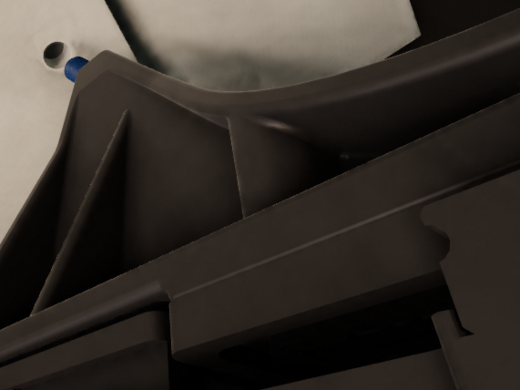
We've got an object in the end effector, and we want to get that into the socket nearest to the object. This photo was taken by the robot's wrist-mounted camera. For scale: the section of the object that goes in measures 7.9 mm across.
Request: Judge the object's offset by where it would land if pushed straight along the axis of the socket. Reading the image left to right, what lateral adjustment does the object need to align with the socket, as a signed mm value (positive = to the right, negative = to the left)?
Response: -3.5 mm

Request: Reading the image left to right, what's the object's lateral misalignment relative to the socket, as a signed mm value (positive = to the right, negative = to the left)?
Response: +3.5 mm

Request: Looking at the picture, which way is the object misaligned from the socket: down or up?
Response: Down

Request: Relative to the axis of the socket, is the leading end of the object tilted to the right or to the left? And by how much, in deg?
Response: Unclear from this view: probably between 24 degrees left and 9 degrees right. I'd look again from closer, or from another side.

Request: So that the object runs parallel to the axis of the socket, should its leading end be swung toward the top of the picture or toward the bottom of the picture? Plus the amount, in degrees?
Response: Unclear from this view: probably between 19 degrees up and 15 degrees down. A closer look or another angle would help.
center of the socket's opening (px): (57, 55)
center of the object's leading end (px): (75, 68)
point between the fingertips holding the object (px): (113, 70)
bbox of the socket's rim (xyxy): [43, 42, 70, 68]
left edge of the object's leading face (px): (63, 70)
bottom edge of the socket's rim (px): (57, 68)
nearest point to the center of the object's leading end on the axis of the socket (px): (64, 65)
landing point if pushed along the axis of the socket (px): (68, 58)
